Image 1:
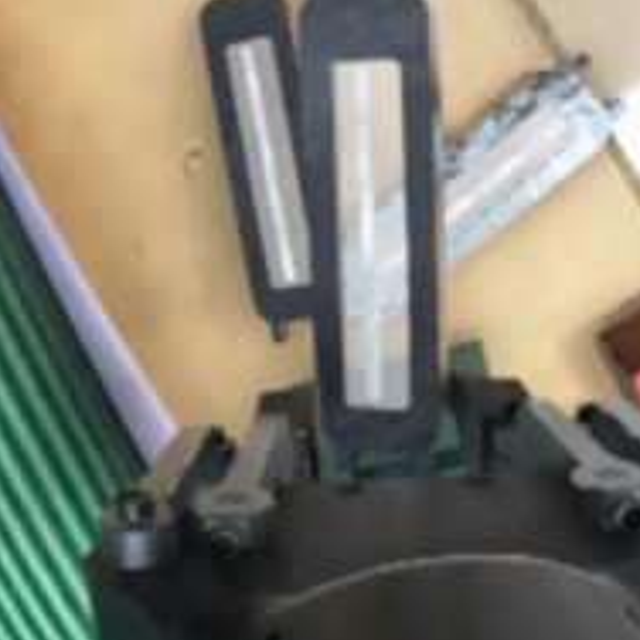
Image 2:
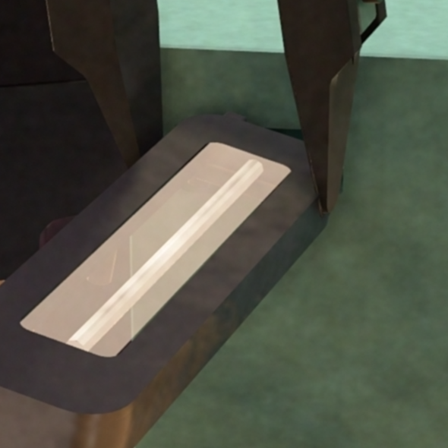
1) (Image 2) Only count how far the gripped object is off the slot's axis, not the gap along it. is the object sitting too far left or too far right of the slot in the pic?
too far right

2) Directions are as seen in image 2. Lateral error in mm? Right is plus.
3.5 mm

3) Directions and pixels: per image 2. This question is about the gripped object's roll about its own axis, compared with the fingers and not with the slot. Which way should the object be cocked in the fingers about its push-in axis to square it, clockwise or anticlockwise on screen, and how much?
anticlockwise, 18°

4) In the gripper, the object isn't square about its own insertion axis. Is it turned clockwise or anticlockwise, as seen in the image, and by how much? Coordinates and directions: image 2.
clockwise, 18°

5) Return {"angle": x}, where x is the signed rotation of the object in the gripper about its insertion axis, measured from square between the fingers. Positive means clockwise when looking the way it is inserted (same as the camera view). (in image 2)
{"angle": 18}

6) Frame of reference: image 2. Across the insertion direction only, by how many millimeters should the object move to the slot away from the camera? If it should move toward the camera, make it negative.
+5.6 mm

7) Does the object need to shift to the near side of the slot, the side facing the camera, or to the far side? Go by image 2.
far

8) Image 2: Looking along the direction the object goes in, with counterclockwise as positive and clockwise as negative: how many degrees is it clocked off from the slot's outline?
-11°

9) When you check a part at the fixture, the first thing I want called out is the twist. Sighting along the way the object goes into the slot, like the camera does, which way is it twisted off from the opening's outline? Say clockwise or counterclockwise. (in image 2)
clockwise

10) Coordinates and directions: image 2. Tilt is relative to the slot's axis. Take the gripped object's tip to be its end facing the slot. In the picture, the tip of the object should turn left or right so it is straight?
left
